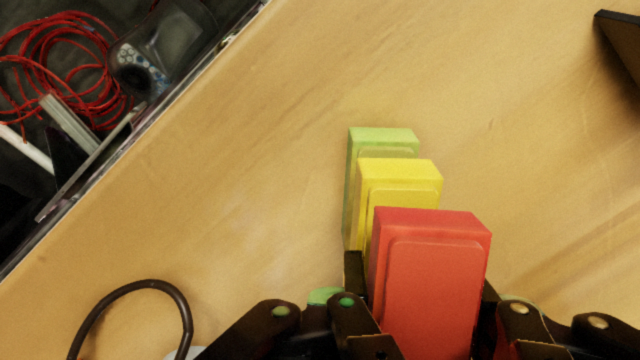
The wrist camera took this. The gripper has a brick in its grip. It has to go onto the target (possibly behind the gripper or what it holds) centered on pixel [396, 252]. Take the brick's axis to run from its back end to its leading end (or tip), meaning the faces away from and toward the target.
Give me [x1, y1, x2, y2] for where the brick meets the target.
[210, 30, 540, 360]
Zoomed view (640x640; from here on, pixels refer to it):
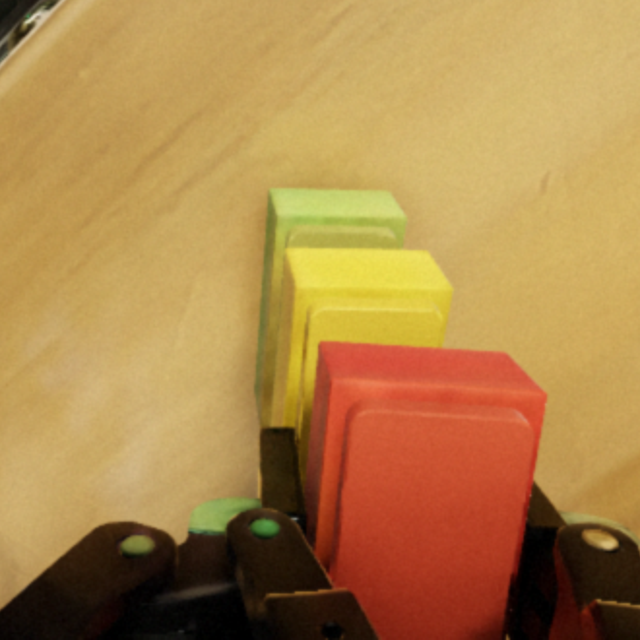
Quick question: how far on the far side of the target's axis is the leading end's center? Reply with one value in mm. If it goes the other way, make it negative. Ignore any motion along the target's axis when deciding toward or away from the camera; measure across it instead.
-3
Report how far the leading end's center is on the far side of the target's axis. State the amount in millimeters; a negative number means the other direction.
-3
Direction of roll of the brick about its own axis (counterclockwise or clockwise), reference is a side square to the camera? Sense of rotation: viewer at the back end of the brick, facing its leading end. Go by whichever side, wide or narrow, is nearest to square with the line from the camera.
Clockwise
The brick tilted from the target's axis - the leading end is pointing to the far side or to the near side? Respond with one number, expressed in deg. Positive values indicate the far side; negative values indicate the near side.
13
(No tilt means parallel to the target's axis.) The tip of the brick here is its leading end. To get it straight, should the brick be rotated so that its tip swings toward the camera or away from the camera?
Toward the camera
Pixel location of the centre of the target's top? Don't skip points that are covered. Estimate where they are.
(361, 430)
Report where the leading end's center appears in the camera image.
(392, 514)
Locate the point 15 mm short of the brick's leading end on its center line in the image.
(408, 561)
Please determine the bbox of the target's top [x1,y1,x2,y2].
[286, 306, 447, 536]
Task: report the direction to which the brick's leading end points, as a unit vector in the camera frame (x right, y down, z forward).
[0.03, -0.25, 0.97]
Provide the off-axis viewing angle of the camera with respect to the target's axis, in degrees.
38
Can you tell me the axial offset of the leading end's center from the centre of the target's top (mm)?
29
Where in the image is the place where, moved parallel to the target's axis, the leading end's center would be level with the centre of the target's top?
(360, 418)
